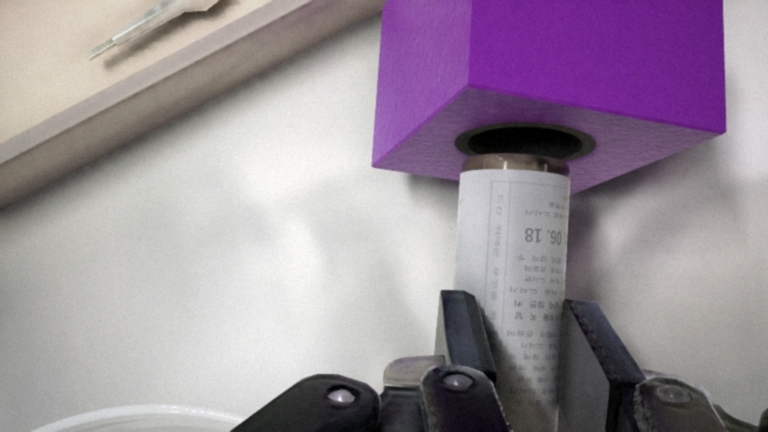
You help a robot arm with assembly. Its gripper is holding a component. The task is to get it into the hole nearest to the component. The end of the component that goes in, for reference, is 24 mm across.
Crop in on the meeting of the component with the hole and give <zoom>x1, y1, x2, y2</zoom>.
<zoom>320, 42, 710, 432</zoom>
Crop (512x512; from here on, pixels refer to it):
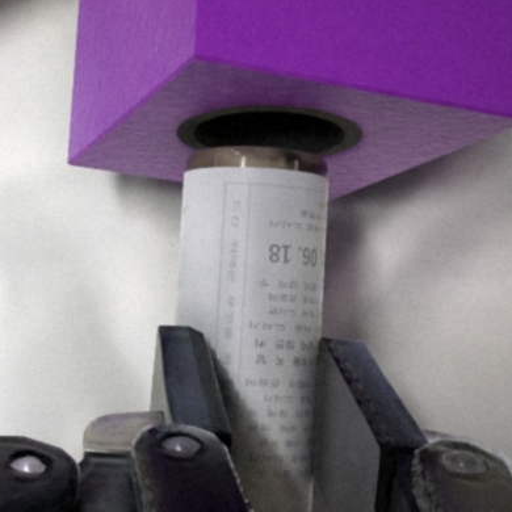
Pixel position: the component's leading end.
(256, 155)
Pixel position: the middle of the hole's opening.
(267, 135)
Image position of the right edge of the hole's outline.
(344, 136)
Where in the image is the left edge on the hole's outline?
(193, 134)
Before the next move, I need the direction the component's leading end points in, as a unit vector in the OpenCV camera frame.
[0.07, -0.99, 0.08]
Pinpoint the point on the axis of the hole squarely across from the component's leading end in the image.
(267, 156)
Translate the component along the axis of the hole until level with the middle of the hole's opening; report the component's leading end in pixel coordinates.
(257, 135)
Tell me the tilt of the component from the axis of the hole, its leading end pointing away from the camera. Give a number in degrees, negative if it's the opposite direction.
-8
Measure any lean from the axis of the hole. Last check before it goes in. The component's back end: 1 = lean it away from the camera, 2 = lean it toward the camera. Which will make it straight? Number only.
2
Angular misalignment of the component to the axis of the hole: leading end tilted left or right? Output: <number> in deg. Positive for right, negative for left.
1
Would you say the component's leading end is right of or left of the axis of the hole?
Left
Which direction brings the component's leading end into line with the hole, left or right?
Right
